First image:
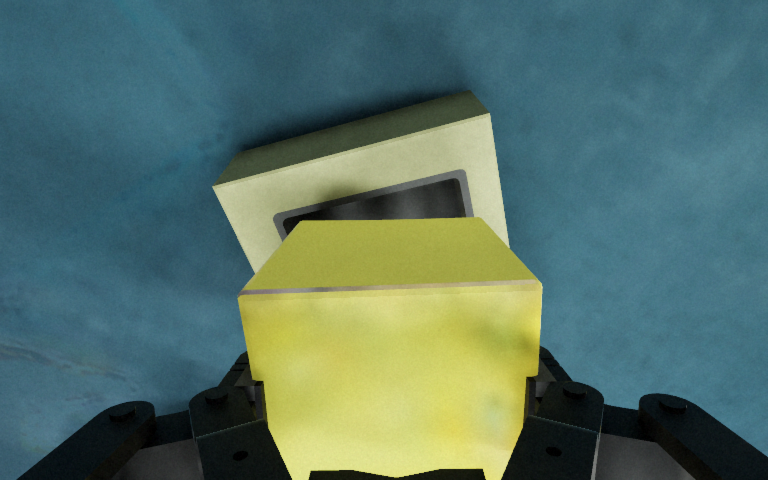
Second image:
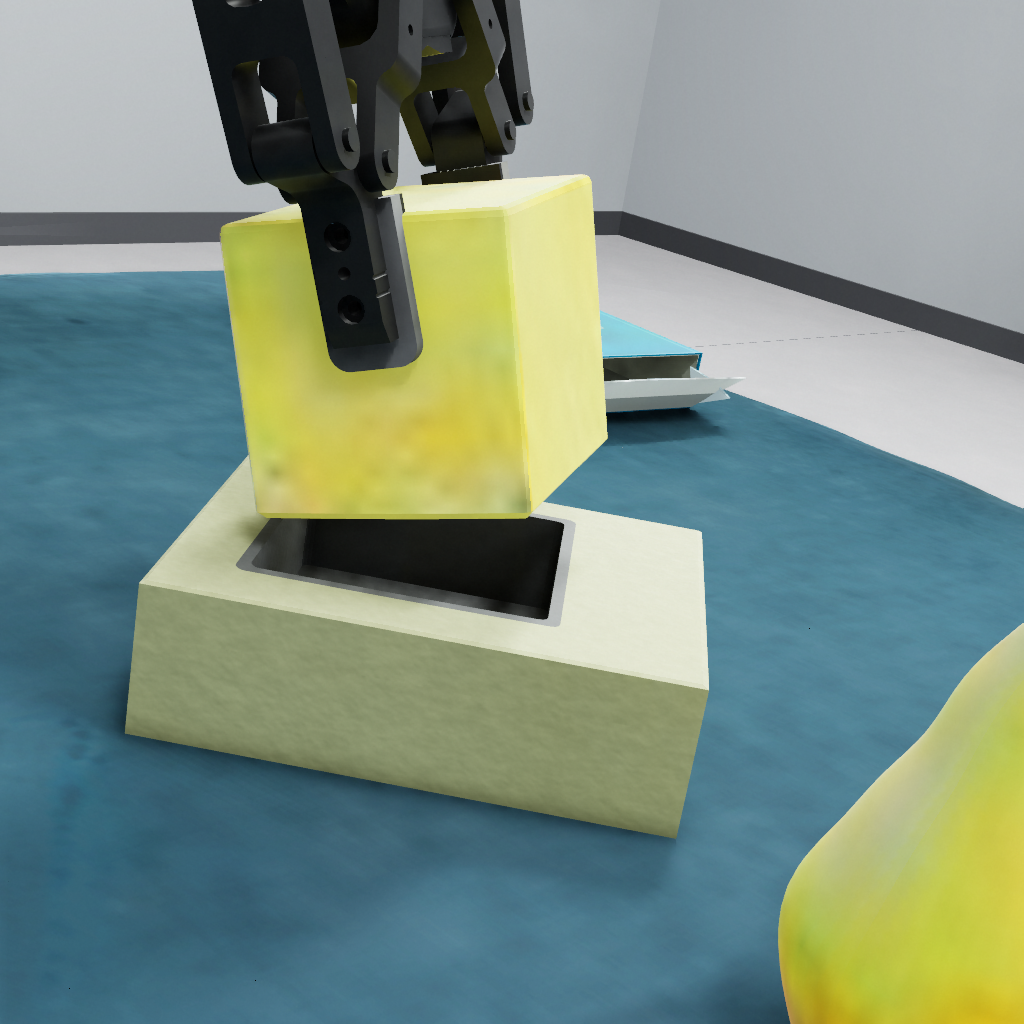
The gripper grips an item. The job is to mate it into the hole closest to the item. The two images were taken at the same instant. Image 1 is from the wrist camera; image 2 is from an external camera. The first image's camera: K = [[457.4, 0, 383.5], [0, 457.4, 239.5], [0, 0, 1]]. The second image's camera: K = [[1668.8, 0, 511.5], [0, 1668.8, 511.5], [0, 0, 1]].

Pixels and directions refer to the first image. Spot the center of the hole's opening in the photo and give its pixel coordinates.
[390, 270]

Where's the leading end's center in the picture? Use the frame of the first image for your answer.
[392, 302]

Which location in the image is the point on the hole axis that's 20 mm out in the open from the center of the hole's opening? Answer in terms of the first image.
[392, 299]

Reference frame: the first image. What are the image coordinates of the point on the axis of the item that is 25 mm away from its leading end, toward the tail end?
[392, 330]

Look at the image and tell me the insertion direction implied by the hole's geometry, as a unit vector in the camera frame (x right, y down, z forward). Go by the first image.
[-0.02, -0.50, 0.86]

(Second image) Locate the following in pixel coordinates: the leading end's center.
[440, 480]

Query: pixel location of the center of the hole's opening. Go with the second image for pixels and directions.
[419, 542]

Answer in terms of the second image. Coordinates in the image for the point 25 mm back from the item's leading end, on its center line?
[430, 383]

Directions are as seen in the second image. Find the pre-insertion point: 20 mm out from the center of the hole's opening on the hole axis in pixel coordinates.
[430, 469]

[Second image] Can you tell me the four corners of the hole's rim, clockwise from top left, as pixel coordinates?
[311, 475], [566, 522], [547, 621], [249, 566]

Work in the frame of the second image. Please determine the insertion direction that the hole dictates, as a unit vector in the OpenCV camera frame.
[-0.16, 0.93, 0.33]

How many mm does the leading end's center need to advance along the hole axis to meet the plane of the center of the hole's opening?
17.9 mm

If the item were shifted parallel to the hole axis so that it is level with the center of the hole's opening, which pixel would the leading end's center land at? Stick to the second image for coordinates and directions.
[430, 545]

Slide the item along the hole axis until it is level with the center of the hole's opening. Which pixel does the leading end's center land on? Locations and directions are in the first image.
[390, 276]

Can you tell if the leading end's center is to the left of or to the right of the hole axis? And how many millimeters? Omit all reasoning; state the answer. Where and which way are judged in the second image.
2.9 mm right

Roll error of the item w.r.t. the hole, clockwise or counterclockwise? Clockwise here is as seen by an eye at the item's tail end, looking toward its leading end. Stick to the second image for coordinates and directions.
Clockwise

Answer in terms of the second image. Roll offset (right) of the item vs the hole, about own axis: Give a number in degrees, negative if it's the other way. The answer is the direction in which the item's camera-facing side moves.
-13

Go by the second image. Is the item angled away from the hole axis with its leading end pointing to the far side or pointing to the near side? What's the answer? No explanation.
Near side

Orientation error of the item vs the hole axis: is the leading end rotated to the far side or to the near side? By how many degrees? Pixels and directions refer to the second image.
3° to the near side

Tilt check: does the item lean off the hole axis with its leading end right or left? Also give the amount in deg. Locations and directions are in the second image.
15° right

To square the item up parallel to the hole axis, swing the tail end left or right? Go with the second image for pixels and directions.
Right

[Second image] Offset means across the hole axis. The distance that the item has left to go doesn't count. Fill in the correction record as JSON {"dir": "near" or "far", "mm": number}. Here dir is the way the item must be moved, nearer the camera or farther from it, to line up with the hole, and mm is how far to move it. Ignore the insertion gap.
{"dir": "far", "mm": 1.0}

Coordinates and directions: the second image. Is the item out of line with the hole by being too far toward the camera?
Yes
